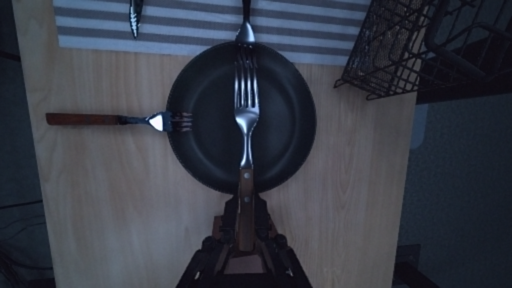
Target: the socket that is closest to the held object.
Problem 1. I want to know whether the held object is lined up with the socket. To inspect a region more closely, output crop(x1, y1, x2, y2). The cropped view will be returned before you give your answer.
crop(200, 180, 300, 280)
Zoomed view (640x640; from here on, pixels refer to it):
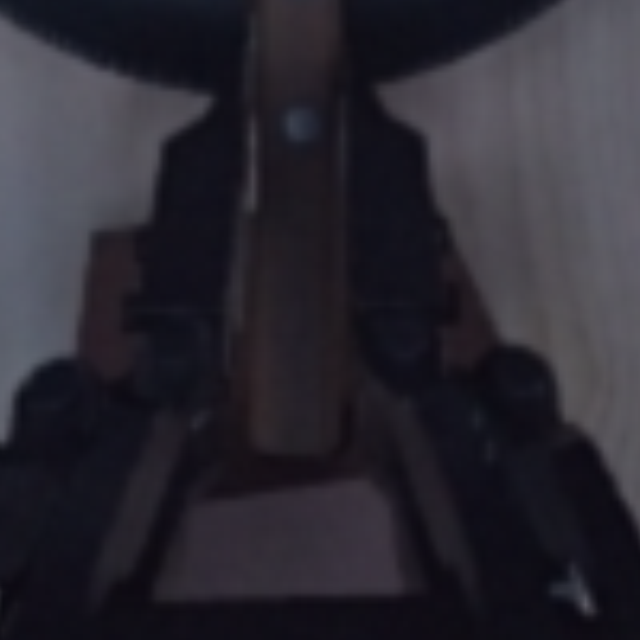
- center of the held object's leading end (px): [296, 435]
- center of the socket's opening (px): [304, 428]
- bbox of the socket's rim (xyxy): [252, 397, 357, 462]
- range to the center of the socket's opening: 21.8 cm
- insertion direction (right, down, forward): [-0.01, 0.99, 0.11]
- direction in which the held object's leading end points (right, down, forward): [-0.01, 0.99, 0.12]
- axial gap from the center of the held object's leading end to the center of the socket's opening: 1.2 mm
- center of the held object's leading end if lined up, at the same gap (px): [304, 423]
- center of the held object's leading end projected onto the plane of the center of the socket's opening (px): [296, 441]

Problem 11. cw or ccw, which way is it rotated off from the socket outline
cw

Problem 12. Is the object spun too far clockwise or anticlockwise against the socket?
clockwise

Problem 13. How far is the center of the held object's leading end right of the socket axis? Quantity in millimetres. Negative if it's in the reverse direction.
-1.6

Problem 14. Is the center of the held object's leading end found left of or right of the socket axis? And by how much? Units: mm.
left, 1.6 mm

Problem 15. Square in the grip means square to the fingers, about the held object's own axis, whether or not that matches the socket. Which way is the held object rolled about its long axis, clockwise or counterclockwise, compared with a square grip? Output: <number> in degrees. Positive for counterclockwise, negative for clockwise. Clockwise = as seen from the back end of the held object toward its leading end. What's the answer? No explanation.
-5

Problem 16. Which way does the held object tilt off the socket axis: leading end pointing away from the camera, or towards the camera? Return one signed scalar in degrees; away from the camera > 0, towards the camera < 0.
0

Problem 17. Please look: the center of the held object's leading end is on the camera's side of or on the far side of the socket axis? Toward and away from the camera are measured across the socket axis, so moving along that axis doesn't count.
camera's side

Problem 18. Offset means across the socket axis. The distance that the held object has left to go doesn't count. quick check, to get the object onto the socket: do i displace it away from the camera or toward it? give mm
away from the camera, 2.9 mm
